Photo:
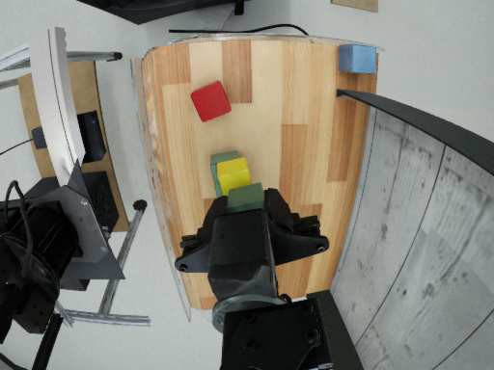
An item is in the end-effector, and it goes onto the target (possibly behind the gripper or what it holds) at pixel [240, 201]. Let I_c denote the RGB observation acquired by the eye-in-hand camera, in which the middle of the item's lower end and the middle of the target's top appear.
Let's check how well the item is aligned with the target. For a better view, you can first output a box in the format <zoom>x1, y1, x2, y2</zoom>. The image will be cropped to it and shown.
<zoom>220, 120, 370, 270</zoom>
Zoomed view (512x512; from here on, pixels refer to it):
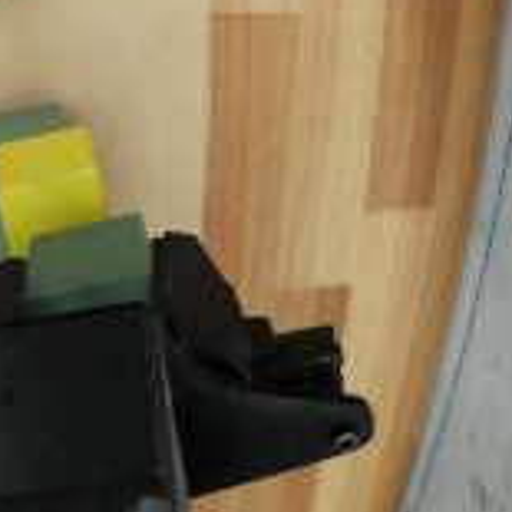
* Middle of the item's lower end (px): (98, 271)
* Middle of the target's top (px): (68, 276)
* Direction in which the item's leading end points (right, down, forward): [-0.01, -0.47, 0.88]
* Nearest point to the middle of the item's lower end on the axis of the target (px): (71, 292)
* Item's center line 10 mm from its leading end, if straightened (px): (103, 292)
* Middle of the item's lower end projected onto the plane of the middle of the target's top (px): (94, 255)

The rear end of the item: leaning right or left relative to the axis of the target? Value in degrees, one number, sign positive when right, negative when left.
-6

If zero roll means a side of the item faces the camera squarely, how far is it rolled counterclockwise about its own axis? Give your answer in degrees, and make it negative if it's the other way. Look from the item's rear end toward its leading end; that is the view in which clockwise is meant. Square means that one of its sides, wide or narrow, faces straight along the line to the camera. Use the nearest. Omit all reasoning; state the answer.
13

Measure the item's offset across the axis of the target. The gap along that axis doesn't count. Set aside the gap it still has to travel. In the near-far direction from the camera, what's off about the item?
It's too near the camera.

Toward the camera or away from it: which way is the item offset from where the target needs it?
Toward

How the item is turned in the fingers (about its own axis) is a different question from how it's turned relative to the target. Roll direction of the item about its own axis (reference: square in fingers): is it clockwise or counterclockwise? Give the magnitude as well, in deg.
4 degrees counterclockwise

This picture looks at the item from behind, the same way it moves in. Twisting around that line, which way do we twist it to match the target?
Clockwise.
